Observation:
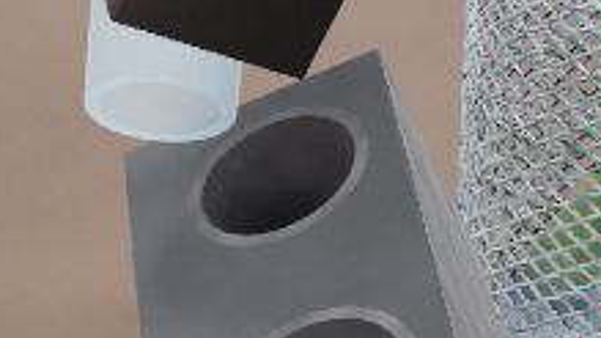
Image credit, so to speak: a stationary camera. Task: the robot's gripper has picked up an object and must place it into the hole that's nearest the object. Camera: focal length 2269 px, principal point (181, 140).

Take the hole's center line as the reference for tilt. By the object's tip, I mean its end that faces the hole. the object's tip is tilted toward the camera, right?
yes
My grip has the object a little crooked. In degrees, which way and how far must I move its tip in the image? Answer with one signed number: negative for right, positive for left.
-32°
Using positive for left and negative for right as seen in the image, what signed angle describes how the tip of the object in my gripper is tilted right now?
32°
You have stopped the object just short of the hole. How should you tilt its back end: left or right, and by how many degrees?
Left, 32°
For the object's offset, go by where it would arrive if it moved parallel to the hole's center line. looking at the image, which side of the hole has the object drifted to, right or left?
left
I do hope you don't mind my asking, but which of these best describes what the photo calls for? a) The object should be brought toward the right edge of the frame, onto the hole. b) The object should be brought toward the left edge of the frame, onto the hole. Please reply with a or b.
a
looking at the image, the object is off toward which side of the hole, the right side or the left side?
the left side
